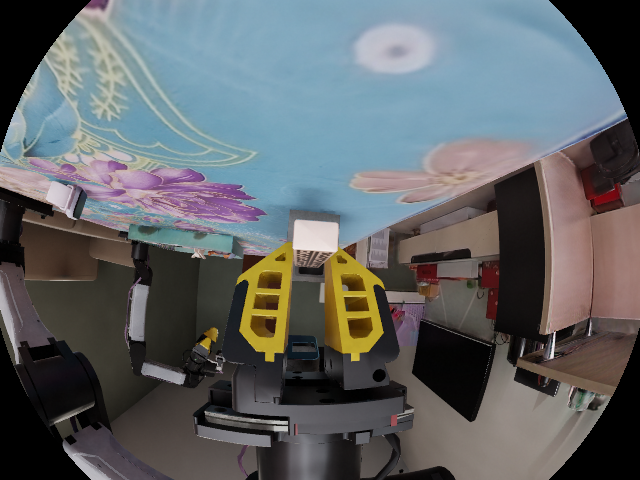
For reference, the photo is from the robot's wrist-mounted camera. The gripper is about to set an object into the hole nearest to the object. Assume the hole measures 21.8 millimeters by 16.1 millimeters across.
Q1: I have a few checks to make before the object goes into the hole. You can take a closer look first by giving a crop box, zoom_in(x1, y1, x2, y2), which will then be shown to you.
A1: zoom_in(270, 200, 370, 300)
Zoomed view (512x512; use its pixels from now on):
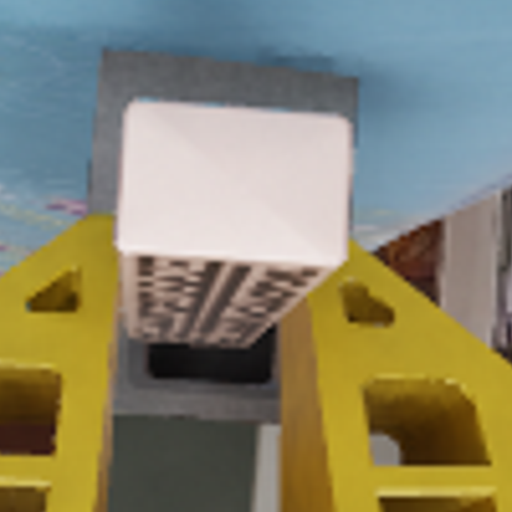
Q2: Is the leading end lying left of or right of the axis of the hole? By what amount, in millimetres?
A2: Left, 4.3 mm
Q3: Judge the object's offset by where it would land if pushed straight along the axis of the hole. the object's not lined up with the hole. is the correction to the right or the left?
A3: to the right
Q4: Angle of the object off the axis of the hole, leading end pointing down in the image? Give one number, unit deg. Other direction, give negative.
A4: 4
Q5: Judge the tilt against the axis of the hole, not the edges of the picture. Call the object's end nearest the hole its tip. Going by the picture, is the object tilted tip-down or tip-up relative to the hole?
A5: tip-down
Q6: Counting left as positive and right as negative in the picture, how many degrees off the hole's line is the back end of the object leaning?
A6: -2°
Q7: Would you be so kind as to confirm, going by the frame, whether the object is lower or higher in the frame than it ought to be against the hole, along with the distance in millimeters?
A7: Higher, 4.0 mm
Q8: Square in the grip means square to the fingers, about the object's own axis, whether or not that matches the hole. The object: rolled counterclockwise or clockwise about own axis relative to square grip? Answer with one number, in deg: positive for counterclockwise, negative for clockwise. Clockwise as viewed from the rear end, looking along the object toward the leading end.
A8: -2
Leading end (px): (190, 301)
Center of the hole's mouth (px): (218, 330)
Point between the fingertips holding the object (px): (207, 230)
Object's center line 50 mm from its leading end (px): (210, 244)
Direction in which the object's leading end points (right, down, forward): [-0.10, 0.20, 0.98]
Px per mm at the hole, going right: 6.7
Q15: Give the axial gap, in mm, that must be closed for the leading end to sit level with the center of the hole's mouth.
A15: Unclear from nearly end-on: probably 2 to 21 mm. A look from the side would settle it.
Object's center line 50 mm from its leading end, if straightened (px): (194, 274)
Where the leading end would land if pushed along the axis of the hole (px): (189, 303)
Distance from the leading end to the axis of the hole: 5.9 mm
